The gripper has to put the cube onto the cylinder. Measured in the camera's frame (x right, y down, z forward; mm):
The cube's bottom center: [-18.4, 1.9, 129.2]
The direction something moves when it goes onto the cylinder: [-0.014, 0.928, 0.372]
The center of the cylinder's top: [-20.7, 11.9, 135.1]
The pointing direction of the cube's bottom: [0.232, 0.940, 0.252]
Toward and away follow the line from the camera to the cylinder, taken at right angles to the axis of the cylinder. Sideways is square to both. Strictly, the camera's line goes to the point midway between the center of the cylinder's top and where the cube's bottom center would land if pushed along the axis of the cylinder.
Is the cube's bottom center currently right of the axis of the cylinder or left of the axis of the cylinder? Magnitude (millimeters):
Right, 1.9 mm
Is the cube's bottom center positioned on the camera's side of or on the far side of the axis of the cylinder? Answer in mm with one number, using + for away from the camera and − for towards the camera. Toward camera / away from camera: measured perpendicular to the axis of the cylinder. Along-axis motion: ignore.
-2.1
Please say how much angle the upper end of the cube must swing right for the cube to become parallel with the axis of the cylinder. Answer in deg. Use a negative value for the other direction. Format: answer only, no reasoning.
13
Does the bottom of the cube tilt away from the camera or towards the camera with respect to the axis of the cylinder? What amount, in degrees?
Towards, 9°
